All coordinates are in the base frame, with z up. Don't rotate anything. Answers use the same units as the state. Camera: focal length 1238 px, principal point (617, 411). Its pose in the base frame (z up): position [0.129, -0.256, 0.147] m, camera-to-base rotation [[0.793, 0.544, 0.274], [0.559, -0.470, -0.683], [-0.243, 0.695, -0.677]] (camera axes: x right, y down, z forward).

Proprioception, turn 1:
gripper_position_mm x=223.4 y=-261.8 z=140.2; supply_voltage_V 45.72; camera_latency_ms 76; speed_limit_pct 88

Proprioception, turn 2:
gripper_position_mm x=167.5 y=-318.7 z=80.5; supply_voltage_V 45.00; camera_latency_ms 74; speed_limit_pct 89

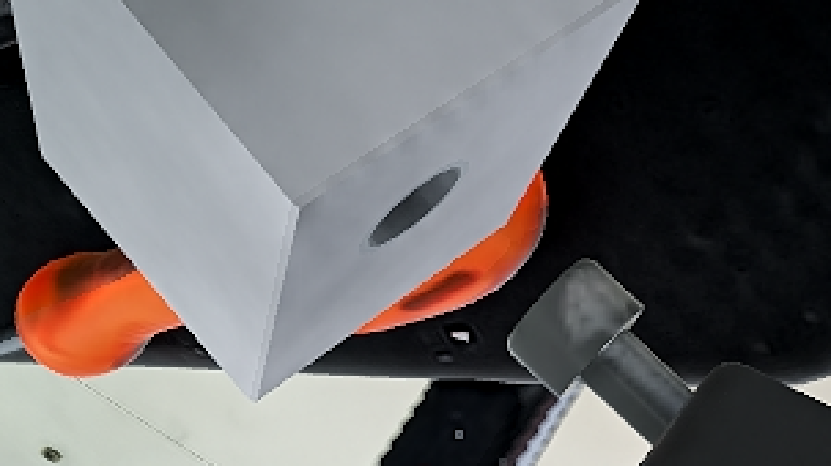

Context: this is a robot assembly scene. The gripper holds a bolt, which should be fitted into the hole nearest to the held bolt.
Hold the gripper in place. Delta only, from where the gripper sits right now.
x=0.0 y=0.0 z=0.0
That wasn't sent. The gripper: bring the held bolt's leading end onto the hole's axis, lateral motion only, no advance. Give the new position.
x=169.5 y=-328.3 z=75.4
